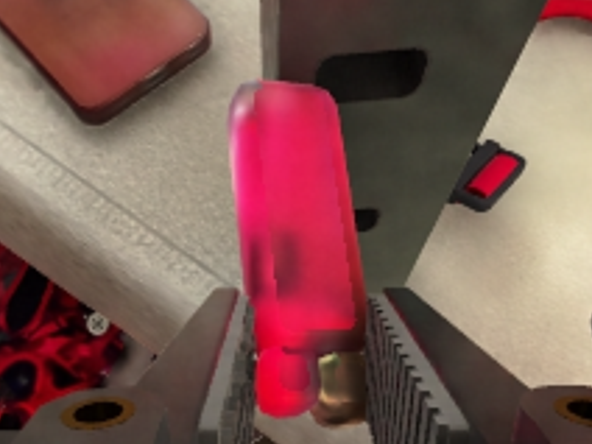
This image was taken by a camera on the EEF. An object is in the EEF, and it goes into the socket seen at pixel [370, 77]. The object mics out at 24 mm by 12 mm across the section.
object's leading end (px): [279, 96]
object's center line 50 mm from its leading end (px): [306, 307]
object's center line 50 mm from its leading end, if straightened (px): [307, 305]
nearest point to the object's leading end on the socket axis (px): [373, 97]
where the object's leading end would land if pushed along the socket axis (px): [276, 75]
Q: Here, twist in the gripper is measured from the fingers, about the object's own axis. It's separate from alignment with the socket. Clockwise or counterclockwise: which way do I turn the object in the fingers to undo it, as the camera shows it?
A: counterclockwise
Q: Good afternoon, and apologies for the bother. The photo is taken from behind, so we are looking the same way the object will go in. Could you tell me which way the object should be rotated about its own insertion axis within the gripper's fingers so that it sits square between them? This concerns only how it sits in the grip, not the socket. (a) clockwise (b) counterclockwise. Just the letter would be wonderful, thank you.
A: b
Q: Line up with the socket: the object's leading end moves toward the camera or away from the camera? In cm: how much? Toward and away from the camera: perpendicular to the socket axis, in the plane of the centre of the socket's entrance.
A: away, 0.73 cm
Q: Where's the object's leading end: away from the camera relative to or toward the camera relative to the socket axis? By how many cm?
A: toward, 0.73 cm
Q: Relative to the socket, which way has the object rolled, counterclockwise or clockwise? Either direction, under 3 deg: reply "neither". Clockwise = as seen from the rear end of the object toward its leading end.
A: clockwise
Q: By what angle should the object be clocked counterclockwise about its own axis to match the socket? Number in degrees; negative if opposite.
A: 13
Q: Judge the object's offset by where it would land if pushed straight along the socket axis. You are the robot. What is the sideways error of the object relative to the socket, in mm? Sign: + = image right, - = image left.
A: -20.4 mm
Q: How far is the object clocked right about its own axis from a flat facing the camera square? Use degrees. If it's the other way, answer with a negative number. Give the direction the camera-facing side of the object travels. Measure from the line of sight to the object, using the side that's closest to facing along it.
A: 19
